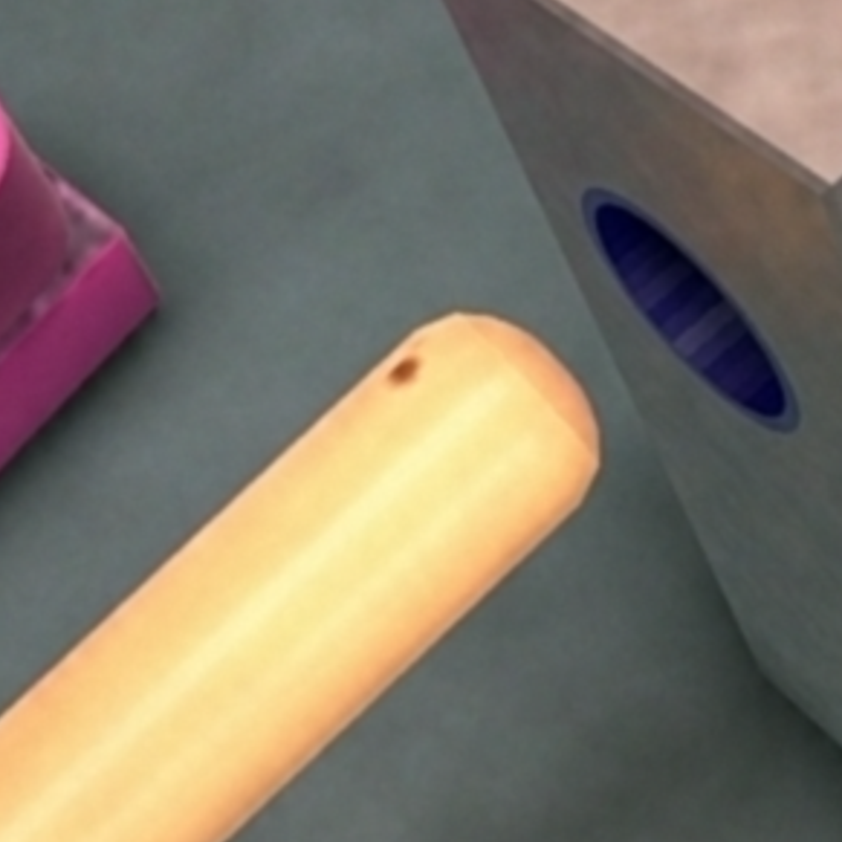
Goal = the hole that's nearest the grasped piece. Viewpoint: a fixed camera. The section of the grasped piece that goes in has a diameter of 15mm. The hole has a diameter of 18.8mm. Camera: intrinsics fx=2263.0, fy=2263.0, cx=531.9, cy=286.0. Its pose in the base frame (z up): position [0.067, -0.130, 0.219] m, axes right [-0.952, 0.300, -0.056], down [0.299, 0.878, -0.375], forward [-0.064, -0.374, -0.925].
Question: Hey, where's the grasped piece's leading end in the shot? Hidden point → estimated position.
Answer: (556, 362)
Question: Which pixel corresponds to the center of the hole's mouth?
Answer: (688, 311)
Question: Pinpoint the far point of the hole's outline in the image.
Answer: (661, 332)
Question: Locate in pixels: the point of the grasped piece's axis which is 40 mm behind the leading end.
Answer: (84, 806)
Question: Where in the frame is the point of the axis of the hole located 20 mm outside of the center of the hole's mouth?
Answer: (467, 504)
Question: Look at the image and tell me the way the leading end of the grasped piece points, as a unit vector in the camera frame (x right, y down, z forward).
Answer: [0.73, -0.68, 0.09]
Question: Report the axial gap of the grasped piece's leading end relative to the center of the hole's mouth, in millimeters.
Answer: 10.9 mm
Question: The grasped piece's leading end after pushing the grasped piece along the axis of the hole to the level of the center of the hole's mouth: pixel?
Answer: (682, 253)
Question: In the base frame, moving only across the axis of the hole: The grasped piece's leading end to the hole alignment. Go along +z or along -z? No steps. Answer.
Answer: -z
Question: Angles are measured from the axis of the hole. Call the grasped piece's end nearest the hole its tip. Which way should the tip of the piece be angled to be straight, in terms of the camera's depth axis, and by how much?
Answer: Away from the camera, 7°
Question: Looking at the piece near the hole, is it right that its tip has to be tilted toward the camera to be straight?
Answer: No
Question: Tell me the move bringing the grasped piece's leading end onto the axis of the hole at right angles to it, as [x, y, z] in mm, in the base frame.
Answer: [-0.3, 0.6, -9.0]
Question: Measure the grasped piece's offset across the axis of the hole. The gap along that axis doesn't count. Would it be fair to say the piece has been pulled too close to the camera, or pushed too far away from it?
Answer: pulled
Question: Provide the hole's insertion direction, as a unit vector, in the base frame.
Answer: [-0.91, -0.41, 0.00]
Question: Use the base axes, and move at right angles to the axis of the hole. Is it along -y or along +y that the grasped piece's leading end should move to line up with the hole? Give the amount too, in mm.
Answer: +y, 0.6 mm
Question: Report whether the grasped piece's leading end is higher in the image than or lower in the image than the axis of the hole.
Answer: Higher
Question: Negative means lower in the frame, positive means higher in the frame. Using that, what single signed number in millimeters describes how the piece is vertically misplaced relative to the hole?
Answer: +3.1 mm
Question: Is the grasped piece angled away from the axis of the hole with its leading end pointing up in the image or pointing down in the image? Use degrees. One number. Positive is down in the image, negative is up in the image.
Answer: -2
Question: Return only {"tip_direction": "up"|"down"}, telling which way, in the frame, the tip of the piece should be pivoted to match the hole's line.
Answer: {"tip_direction": "down"}
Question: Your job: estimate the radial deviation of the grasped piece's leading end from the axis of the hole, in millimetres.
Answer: 9.0 mm
